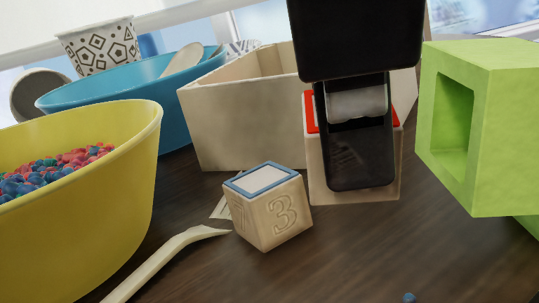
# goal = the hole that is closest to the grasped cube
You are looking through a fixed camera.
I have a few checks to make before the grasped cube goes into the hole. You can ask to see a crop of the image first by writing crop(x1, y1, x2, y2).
crop(269, 10, 539, 280)
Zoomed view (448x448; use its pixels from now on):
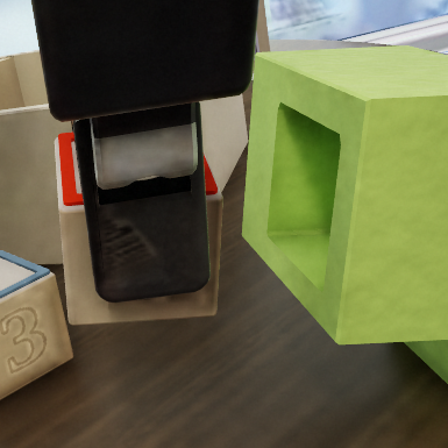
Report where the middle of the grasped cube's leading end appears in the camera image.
(205, 216)
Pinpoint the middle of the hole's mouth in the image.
(299, 191)
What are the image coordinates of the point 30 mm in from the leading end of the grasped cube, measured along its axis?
(61, 227)
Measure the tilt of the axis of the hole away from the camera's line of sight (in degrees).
68°
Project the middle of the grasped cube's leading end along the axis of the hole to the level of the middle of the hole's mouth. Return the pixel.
(295, 212)
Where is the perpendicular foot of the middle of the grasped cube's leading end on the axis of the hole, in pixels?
(208, 196)
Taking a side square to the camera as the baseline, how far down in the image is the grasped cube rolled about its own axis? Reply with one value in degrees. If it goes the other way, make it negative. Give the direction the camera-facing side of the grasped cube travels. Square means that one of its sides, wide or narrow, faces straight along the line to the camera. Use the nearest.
34
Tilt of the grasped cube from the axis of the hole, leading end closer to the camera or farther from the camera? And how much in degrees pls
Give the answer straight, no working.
closer, 5°
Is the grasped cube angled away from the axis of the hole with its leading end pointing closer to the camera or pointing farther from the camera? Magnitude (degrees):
closer, 5°
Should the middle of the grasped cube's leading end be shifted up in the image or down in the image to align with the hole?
up
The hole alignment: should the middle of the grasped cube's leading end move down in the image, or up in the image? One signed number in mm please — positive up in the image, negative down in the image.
4.1
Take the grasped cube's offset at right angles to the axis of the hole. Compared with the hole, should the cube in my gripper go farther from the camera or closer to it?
It should go closer to the camera.
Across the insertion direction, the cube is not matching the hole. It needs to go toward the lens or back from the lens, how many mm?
Toward the lens, 2.6 mm.
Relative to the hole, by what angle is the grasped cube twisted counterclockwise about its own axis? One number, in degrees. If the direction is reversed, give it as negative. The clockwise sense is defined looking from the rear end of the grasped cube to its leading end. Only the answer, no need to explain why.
-13
